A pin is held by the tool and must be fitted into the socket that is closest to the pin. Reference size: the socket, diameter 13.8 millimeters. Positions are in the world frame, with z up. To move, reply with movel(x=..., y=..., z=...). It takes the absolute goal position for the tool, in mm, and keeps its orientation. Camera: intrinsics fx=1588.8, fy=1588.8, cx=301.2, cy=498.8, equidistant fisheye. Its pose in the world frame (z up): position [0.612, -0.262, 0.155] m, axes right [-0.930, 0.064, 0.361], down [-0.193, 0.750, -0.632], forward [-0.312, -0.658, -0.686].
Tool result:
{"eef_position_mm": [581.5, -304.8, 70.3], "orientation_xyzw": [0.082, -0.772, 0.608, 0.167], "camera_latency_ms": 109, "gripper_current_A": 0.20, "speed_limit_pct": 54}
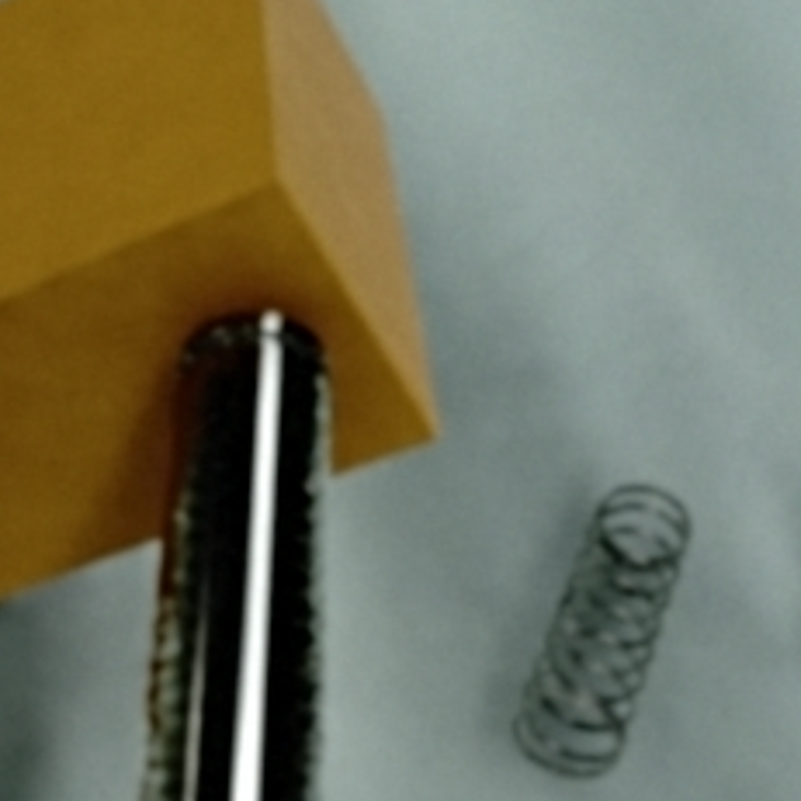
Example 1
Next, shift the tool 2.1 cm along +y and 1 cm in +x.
movel(x=591.5, y=-283.8, z=70.3)
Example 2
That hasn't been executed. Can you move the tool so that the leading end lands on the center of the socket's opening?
movel(x=578.8, y=-307.5, z=62.1)
